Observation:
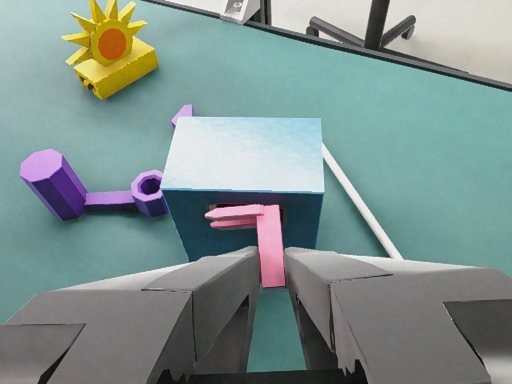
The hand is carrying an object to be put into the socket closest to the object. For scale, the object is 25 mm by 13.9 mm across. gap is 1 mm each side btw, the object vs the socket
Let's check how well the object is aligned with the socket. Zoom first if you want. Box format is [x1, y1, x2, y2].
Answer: [170, 150, 310, 290]
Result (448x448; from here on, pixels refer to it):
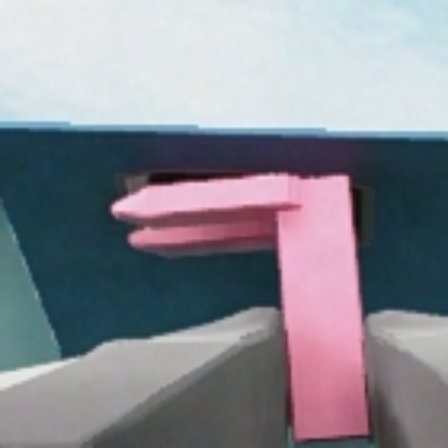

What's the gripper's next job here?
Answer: Swing the object's tail end 8.2° left and 12.0° to the near side, pivoting on its leading end. Twist it 2.1° clockwise, as seen from its tail end. Shift the object 1.4 mm right and 8.4 mm to the far side. Then slide it straight in.

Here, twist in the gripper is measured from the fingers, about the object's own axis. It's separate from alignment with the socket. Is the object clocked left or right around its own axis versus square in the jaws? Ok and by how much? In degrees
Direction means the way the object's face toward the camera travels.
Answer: 0.2° left
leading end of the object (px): (235, 202)
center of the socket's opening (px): (246, 213)
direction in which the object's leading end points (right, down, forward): [-0.06, -0.91, 0.41]
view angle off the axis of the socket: 57.0°
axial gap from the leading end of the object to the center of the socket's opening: 4.1 mm
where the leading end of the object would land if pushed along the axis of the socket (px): (238, 171)
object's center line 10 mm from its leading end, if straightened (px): (227, 281)
